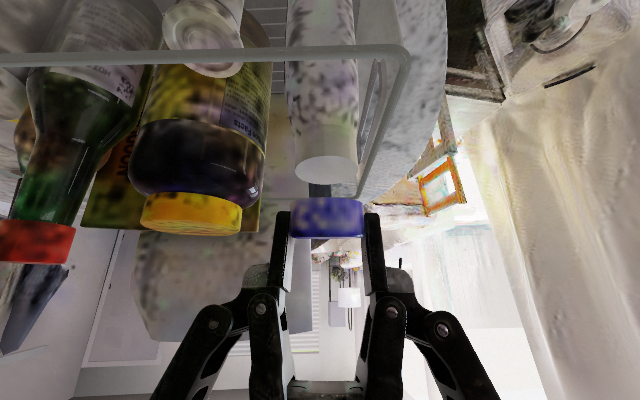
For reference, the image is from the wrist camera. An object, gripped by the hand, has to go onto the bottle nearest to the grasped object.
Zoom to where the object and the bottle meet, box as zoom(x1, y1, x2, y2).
zoom(280, 120, 400, 240)
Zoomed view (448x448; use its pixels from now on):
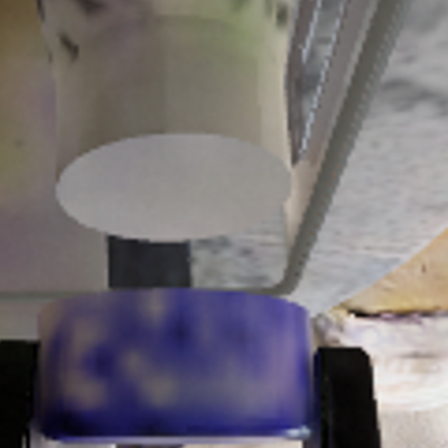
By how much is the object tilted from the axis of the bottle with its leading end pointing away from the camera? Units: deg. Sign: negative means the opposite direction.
-8
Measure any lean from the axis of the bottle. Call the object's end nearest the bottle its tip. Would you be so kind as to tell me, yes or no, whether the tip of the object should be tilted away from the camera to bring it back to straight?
Yes
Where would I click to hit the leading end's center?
(174, 314)
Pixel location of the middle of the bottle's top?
(173, 194)
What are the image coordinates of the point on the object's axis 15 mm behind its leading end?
(174, 421)
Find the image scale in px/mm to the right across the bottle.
6.7
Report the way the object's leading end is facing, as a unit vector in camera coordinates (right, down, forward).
[0.00, -0.98, 0.19]
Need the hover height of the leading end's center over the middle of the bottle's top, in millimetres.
19 mm
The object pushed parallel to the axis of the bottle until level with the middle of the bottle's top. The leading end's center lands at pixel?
(172, 194)
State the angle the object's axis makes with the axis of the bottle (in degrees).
8°
